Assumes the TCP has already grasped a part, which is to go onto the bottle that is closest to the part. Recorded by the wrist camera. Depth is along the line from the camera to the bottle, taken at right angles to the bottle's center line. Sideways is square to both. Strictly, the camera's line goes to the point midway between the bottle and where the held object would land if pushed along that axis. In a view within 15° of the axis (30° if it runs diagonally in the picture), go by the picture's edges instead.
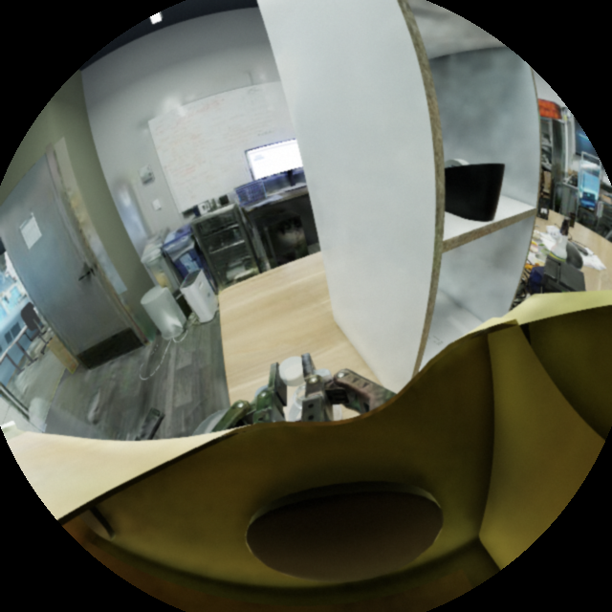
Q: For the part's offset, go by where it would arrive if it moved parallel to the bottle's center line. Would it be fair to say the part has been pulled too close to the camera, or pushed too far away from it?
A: pulled
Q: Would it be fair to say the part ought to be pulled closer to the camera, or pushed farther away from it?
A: pushed
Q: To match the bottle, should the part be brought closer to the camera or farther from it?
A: Farther
